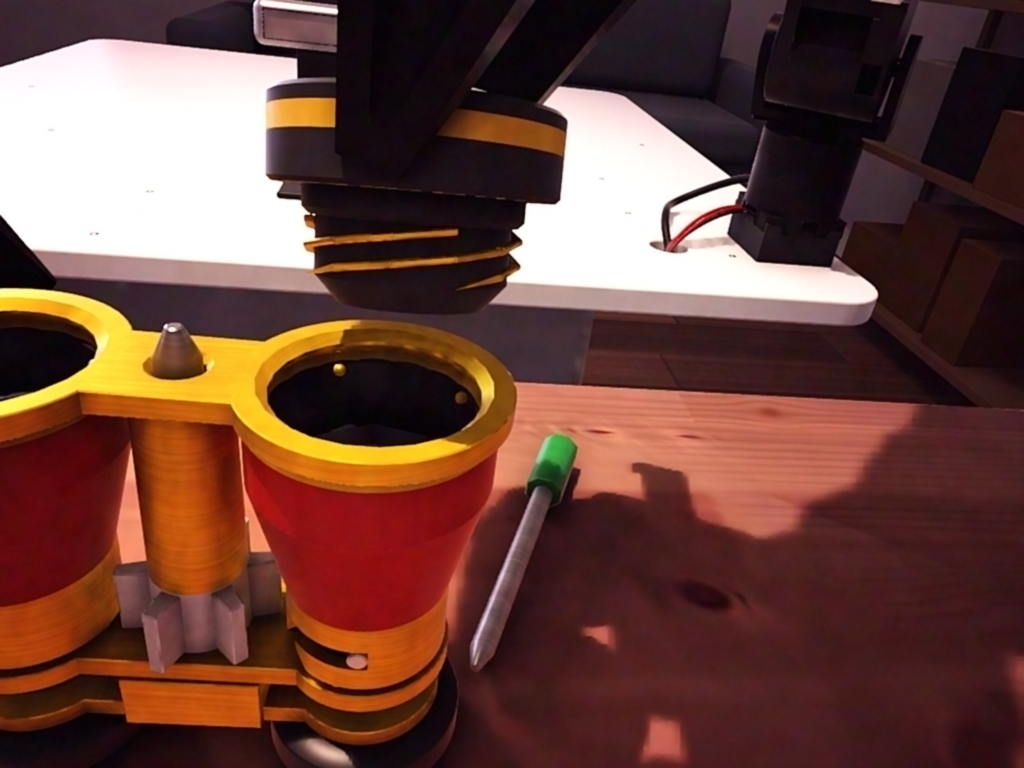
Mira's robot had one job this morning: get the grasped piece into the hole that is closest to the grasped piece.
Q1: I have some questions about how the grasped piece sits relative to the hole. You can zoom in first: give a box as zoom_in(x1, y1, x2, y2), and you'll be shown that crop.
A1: zoom_in(200, 0, 710, 510)
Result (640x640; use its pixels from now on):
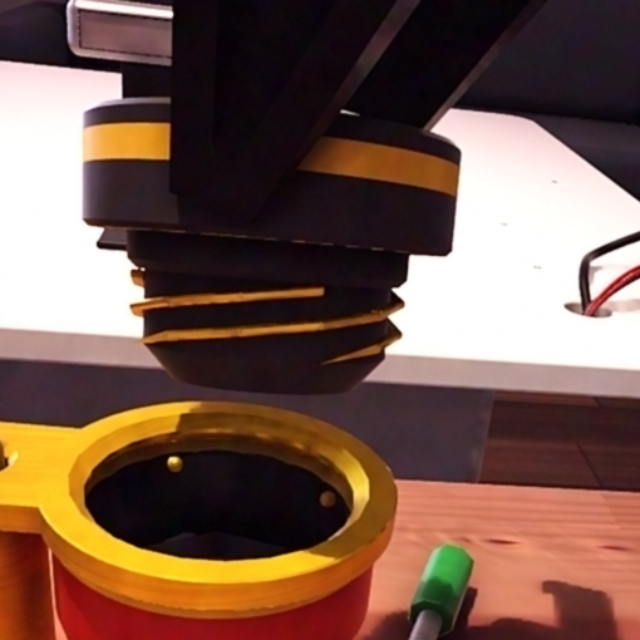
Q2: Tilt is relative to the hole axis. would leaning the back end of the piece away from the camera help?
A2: no
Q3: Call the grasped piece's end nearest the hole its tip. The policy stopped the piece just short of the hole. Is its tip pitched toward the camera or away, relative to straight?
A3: Its tip is pitched toward the camera.
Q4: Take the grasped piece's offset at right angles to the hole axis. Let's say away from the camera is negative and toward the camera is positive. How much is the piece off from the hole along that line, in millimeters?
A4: -2 mm
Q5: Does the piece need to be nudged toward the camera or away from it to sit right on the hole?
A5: Toward it
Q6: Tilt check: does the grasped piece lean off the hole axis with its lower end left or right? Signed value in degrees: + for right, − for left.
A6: 0
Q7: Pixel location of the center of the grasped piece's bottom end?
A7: (264, 381)
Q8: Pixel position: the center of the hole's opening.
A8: (222, 477)
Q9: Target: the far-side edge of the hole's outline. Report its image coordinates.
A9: (227, 413)
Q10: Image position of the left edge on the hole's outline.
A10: (72, 470)
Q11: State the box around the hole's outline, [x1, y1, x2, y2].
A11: [72, 413, 363, 558]
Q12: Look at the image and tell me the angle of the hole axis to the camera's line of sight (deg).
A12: 60 degrees
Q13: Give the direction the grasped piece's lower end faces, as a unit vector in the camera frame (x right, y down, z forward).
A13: [-0.08, 0.97, 0.22]
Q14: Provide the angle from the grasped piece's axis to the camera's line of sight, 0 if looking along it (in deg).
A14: 83 degrees
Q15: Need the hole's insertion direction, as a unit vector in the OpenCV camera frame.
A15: [-0.11, 0.86, 0.49]
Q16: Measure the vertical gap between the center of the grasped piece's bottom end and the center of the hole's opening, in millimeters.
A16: 15 mm
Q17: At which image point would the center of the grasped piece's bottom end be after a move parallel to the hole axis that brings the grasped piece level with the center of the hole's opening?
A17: (259, 471)
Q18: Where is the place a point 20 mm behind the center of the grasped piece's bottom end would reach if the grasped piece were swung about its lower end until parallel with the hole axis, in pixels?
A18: (271, 248)
